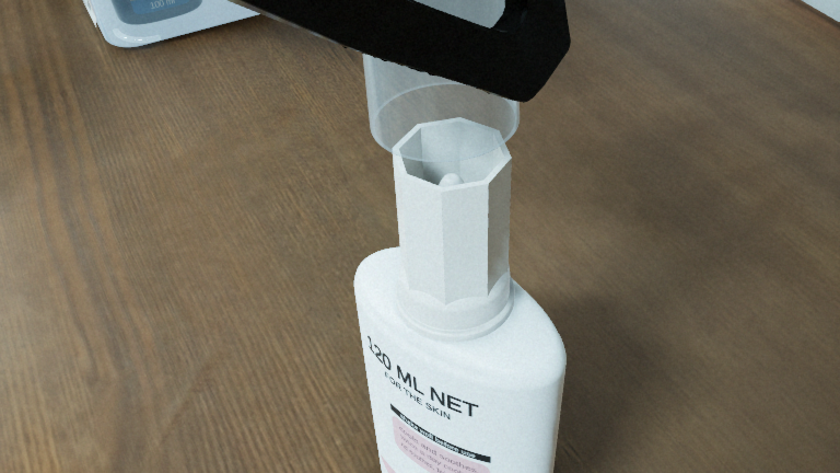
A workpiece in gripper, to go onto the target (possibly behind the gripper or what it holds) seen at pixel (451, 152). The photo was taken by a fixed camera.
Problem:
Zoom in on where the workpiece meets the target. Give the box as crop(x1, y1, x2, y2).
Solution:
crop(280, 0, 550, 270)
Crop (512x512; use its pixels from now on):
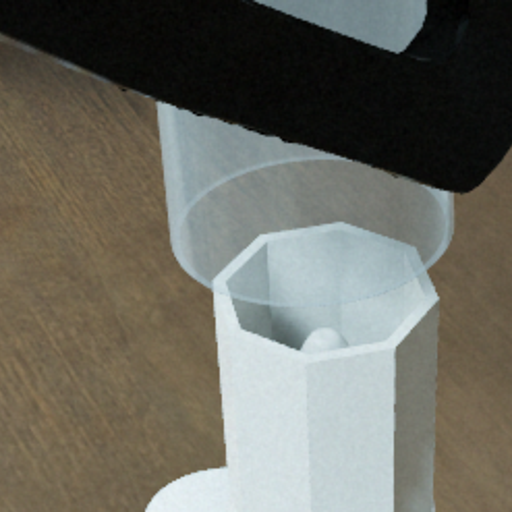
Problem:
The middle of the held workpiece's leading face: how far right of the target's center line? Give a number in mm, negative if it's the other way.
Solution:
-1.2
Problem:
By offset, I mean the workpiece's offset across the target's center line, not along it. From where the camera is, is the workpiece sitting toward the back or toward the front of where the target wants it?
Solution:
back
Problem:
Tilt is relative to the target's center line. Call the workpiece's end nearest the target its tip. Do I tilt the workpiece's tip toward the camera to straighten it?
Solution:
No.
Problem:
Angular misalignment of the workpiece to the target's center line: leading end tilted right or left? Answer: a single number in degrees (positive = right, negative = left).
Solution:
1.8
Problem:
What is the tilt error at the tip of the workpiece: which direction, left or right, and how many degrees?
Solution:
Right, 1.8°
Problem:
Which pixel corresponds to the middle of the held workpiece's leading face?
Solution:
[311, 227]
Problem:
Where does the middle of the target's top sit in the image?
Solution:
[324, 289]
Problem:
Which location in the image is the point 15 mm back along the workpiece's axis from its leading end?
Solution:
[303, 106]
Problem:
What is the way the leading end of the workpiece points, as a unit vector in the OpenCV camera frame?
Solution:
[0.07, 0.77, 0.63]
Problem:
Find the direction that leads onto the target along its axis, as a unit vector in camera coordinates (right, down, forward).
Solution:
[0.04, 0.73, 0.69]
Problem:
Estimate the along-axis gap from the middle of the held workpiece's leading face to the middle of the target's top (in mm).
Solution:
8.0
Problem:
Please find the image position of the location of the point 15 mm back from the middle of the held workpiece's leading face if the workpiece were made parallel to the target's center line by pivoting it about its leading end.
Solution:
[308, 111]
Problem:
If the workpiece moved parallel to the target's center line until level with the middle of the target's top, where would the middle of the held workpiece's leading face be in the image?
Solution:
[313, 284]
